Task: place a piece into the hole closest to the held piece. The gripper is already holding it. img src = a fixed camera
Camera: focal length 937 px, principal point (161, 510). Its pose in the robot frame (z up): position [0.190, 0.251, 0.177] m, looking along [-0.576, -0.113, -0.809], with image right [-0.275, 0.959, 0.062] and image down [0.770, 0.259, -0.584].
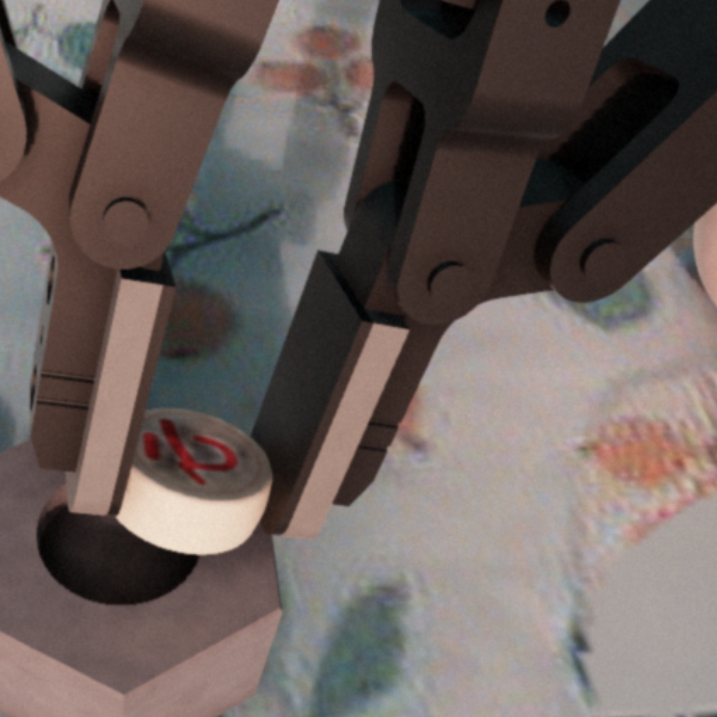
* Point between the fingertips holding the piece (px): (195, 453)
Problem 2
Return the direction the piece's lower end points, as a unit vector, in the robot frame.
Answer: [0.31, -0.10, -0.95]
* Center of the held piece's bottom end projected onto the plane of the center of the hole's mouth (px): (176, 522)
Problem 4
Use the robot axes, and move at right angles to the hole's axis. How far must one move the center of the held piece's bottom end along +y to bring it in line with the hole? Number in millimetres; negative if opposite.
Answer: -8.0
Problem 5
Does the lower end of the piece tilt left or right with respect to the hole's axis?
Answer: Left
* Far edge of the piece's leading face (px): (177, 458)
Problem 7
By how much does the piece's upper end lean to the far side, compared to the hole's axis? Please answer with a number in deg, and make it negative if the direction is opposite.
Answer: 17
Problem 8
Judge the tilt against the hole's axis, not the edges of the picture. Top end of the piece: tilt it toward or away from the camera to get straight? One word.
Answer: toward
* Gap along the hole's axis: 5.0 mm
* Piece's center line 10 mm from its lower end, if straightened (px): (184, 463)
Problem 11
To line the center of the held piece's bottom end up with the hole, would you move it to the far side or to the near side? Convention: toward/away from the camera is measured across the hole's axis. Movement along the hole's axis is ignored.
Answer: Near side
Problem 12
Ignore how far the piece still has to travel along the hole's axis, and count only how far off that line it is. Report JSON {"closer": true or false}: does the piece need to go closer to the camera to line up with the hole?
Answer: {"closer": true}
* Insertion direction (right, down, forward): [-0.06, 0.58, 0.81]
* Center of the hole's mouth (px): (120, 533)
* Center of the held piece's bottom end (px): (179, 503)
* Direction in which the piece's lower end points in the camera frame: [-0.24, 0.77, 0.60]
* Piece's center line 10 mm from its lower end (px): (195, 452)
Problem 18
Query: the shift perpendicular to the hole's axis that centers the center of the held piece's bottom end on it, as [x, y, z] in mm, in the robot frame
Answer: [4.8, -8.0, 0.0]
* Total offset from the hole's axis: 9.3 mm
